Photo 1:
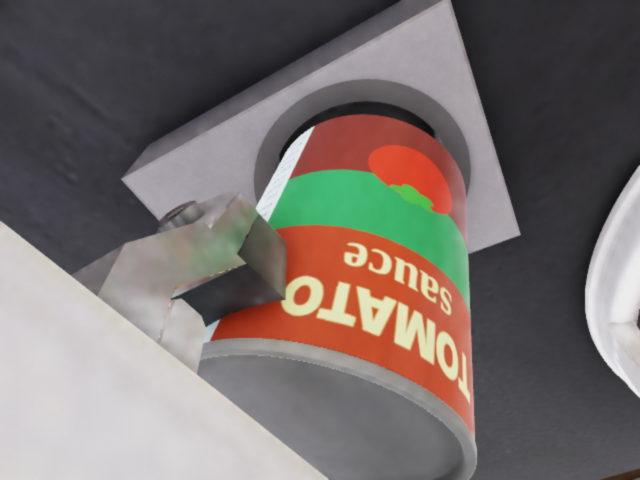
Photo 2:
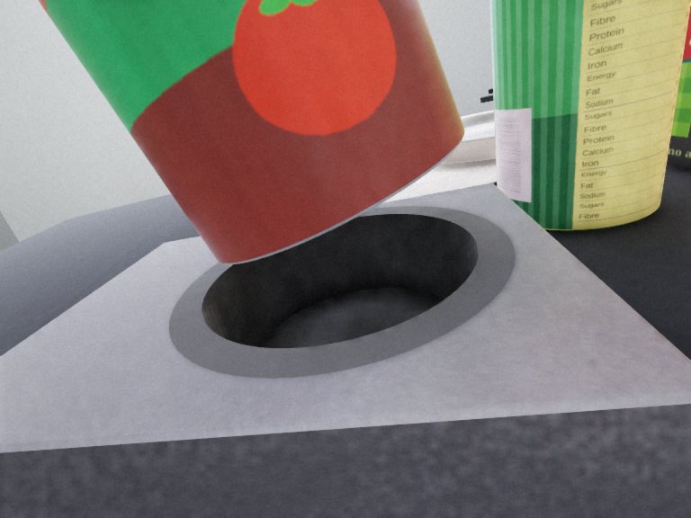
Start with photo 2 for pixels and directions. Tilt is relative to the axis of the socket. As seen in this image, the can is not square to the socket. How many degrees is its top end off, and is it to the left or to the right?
14 degrees, to the left

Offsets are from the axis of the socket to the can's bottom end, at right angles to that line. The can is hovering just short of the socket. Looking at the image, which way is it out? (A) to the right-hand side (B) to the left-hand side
A

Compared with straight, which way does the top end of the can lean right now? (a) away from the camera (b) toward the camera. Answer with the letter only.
a

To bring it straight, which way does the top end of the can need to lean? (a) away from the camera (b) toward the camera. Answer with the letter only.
b

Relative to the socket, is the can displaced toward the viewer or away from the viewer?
Away from the viewer

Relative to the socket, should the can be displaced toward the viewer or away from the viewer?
Toward the viewer
